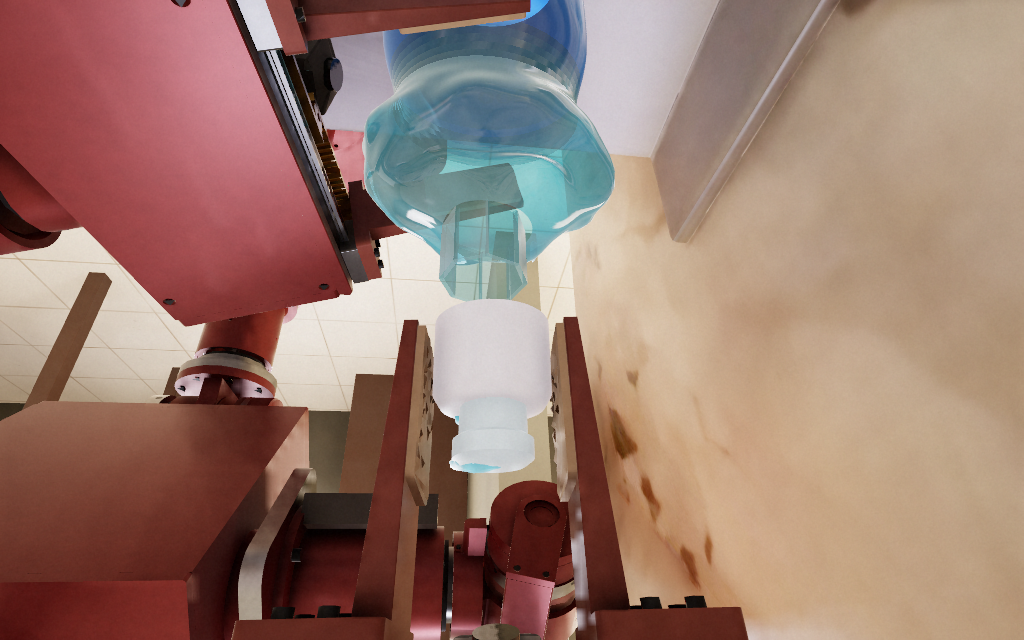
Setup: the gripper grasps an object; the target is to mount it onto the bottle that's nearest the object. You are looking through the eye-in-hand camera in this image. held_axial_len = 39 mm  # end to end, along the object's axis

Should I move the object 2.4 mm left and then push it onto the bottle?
No. Swing the object's back end 4.3 degrees towards the camera, pivoting on its leading end. Then make that move, and push it straight on.

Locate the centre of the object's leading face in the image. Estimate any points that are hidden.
(492, 327)

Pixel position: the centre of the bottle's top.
(483, 281)

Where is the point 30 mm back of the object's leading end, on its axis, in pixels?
(492, 434)

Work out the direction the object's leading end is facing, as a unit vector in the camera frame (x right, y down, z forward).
[-0.02, -0.88, 0.47]

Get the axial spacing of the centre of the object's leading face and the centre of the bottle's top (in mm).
15.7 mm

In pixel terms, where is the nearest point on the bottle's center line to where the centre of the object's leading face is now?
(483, 327)

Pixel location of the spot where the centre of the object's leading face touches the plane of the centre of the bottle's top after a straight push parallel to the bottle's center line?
(491, 280)

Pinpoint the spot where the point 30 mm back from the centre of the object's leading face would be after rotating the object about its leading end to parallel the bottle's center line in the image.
(492, 431)

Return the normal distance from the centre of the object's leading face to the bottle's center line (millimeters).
2.4 mm
